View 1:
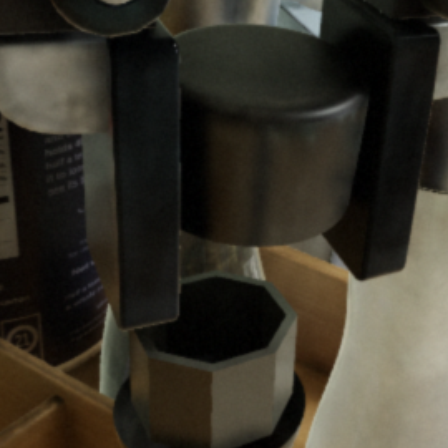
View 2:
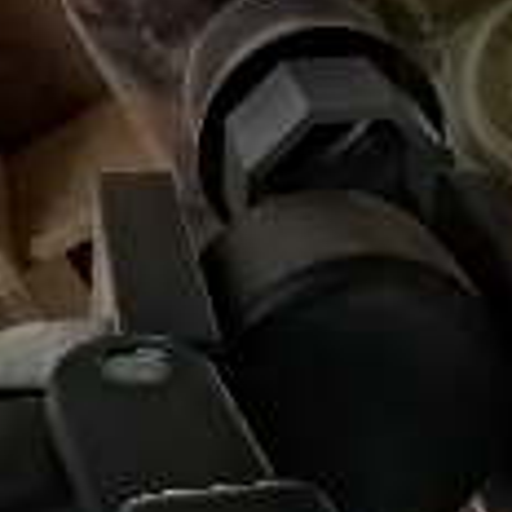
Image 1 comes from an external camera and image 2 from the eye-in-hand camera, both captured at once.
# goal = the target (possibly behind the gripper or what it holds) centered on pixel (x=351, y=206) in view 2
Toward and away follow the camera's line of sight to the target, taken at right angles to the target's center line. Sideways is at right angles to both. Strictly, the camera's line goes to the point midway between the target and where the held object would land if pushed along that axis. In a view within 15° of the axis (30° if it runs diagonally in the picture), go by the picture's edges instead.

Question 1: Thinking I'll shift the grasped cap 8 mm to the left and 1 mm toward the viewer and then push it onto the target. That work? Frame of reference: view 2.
No. That move goes the wrong way. Swing the grasped cap's tail end 5 degrees away from the viewer, pivoting on its leading end. Shift the grasped cap 8 mm to the right and 1 mm toward the viewer. Then guide it straight on.
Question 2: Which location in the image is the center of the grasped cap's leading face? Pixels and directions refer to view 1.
(251, 186)
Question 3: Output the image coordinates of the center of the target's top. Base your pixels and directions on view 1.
(214, 316)
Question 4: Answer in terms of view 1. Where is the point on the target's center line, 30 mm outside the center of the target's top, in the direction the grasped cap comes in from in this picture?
(217, 114)
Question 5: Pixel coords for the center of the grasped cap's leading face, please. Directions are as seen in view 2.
(317, 330)
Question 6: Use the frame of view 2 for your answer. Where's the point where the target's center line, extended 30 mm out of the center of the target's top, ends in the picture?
(428, 356)
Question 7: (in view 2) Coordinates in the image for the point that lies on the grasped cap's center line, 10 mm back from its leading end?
(339, 376)
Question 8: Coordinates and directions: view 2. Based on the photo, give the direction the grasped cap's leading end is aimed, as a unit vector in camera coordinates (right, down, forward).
[-0.03, -0.24, 0.97]
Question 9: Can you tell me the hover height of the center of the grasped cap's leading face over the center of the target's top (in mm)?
17 mm
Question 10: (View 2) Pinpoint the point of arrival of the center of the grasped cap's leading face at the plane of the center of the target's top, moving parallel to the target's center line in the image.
(283, 250)
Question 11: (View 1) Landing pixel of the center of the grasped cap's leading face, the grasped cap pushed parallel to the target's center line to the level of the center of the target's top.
(248, 288)
